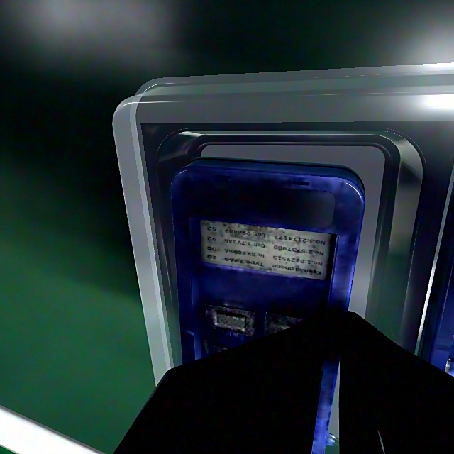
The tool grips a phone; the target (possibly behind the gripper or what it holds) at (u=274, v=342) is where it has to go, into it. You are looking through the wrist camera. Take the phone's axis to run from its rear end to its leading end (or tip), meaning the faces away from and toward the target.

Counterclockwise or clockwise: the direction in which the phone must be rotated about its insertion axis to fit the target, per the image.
counterclockwise
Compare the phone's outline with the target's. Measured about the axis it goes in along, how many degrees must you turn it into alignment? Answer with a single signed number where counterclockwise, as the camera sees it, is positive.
+3 degrees
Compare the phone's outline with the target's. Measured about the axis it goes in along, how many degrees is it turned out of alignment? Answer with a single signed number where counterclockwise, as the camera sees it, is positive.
-3 degrees
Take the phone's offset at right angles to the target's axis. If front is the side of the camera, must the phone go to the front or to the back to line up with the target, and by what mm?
To the back, 6 mm.
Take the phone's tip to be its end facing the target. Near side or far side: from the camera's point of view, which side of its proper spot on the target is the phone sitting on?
Near side
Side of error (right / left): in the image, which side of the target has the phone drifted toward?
Left
